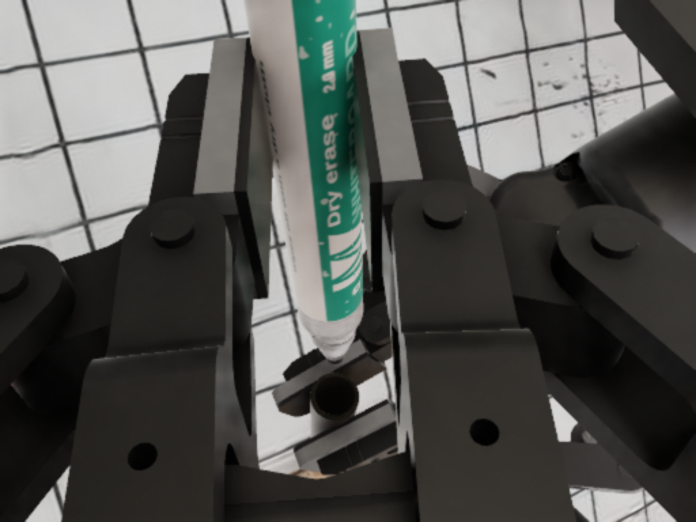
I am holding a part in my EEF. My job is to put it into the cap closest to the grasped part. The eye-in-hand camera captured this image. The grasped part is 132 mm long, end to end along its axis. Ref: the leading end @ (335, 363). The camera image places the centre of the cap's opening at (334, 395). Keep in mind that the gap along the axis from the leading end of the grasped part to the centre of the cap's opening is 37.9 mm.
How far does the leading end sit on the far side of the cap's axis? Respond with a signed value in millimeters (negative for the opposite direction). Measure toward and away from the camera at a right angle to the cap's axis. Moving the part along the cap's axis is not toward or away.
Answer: -5
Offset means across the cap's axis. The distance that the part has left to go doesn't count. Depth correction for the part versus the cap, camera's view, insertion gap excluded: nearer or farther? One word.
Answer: farther
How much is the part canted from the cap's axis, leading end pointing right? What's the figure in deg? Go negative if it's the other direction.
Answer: +6
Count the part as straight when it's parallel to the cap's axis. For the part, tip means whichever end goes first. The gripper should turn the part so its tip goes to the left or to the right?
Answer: So the tip goes to the left.
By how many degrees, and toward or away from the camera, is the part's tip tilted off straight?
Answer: 3 degrees, toward the camera.
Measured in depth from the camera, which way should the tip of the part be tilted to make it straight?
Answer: Away from the camera
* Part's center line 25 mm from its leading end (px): (331, 317)
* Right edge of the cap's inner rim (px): (354, 398)
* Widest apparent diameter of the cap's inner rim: 40 px
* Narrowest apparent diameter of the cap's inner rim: 38 px
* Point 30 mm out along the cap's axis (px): (340, 359)
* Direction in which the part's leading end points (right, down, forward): [0.03, 0.56, 0.83]
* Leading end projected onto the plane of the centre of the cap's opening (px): (329, 408)
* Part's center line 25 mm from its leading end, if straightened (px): (341, 323)
